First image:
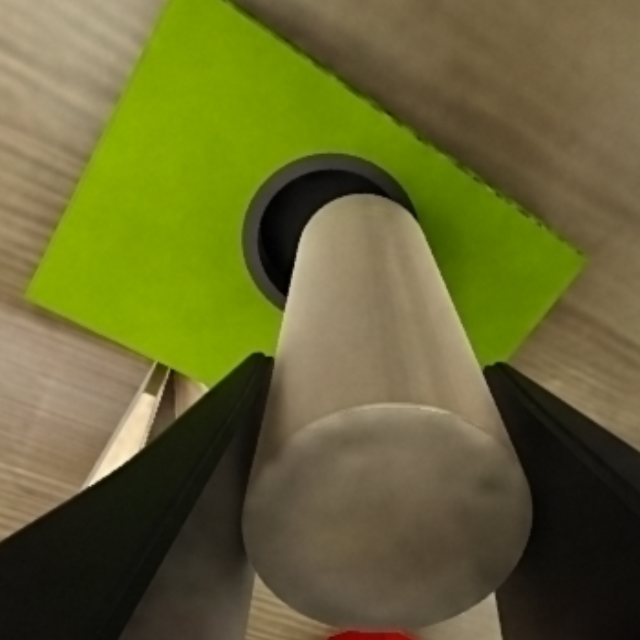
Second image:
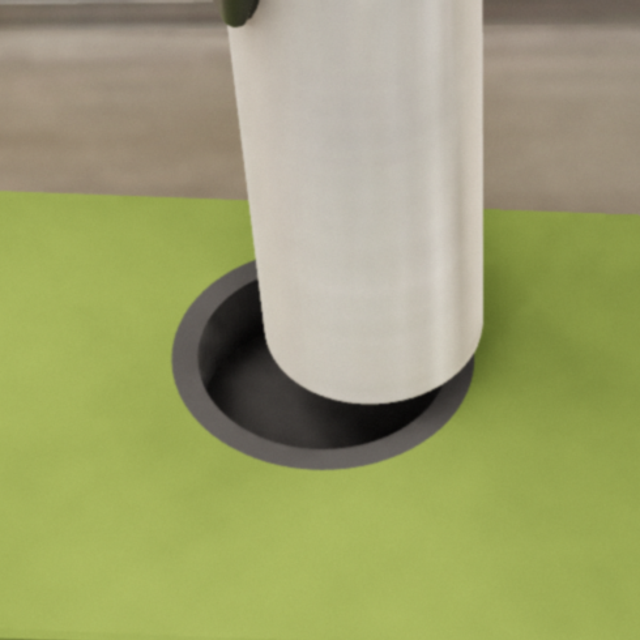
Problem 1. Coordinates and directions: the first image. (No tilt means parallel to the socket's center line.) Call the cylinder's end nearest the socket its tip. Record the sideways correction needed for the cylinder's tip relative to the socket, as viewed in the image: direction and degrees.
Left, 3.0°
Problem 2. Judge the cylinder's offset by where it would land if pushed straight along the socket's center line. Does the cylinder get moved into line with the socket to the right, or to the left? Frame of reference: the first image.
left
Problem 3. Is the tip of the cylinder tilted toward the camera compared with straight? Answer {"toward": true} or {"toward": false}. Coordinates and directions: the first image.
{"toward": false}
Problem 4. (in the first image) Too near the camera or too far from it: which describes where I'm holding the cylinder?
Too far from it.
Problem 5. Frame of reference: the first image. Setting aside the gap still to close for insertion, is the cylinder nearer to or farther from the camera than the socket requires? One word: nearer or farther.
farther
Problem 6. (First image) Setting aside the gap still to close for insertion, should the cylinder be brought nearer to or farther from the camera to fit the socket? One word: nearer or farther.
nearer
